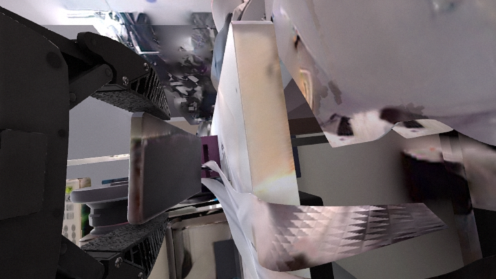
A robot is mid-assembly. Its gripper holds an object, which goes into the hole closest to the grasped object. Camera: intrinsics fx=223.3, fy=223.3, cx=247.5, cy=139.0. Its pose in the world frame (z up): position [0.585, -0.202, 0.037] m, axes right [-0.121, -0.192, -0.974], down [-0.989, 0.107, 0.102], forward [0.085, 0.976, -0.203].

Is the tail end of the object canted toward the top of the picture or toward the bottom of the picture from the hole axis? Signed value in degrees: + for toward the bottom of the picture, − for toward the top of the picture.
1
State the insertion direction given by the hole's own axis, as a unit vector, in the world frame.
[0.00, 1.00, 0.00]
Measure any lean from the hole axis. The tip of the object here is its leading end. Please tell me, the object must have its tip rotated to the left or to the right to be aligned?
To the left.
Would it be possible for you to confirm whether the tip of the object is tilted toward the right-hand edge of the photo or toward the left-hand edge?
It is tilted toward the right-hand edge.
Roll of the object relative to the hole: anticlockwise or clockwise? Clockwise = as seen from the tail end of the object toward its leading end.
Clockwise
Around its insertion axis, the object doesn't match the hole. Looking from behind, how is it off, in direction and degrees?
Clockwise by 6°
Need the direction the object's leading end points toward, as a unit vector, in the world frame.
[-0.02, 0.98, -0.22]
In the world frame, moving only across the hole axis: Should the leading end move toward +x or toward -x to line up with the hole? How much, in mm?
Hard to tell from this view: somewhere between 0.0 mm and 10.0 mm +x. I'd look again from closer, or from another side.
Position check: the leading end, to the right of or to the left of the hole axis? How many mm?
Hard to tell from this view: probably between 22.0 mm left and 12.0 mm left. I'd look again from closer, or from another side.
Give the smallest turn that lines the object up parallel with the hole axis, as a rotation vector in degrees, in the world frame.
[13, 0, -1]
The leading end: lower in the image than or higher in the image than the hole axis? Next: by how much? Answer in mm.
Hard to tell from this view: somewhere between 5.0 mm lower and 15.0 mm lower. I'd look again from closer, or from another side.
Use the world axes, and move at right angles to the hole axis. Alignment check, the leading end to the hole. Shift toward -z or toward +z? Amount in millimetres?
Hard to tell from this view: probably between 16.0 mm -z and 6.0 mm -z. I'd look again from closer, or from another side.
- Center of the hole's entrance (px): [206, 161]
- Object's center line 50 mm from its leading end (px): [188, 164]
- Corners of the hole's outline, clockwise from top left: [202, 144], [207, 143], [211, 178], [206, 178]
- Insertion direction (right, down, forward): [-0.19, 0.11, 0.98]
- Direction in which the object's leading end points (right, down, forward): [0.03, 0.10, 0.99]
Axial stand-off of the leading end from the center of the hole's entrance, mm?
Unclear when looking along the axis: about 153 to 205 mm. A look from the side would settle it.
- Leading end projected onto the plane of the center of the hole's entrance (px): [200, 164]
